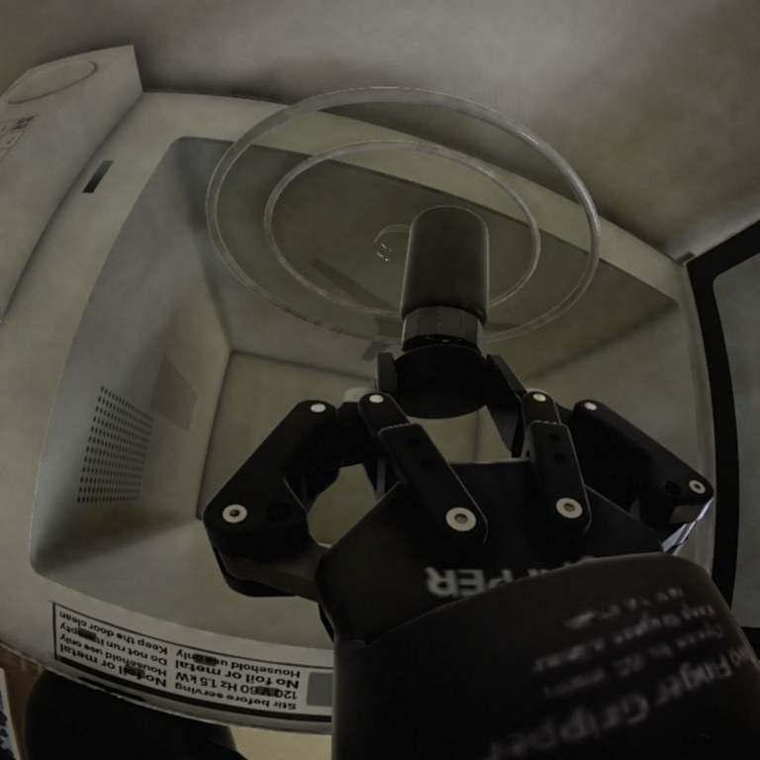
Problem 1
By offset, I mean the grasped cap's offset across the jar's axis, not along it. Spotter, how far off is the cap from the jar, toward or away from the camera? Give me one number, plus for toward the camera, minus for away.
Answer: +3.9 mm

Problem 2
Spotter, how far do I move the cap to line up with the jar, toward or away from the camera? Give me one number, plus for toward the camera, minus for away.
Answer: -3.9 mm

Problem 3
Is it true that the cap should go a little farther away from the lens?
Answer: Yes

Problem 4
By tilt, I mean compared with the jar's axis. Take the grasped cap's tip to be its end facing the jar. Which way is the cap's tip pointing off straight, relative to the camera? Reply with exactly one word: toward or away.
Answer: away

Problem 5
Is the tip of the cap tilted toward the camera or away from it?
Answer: away

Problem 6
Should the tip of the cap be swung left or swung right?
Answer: It should be swung right.

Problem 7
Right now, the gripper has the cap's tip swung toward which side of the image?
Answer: Left

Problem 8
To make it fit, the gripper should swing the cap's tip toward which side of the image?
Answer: Right
